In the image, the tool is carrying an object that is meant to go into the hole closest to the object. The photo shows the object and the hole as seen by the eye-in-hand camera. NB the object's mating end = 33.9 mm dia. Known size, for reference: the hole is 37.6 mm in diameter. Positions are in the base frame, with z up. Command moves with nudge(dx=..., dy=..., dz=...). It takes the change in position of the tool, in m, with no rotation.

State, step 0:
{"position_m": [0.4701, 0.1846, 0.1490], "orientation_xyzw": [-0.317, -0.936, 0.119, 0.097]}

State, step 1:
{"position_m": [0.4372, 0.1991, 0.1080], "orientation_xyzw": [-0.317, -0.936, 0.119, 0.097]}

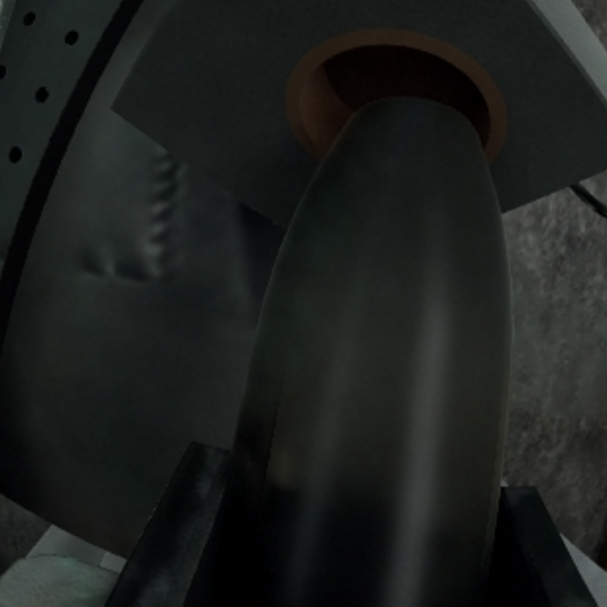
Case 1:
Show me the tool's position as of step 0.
[0.4701, 0.1846, 0.1490]
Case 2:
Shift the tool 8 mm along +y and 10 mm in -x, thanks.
nudge(dx=-0.0100, dy=0.0080, dz=0.0000)
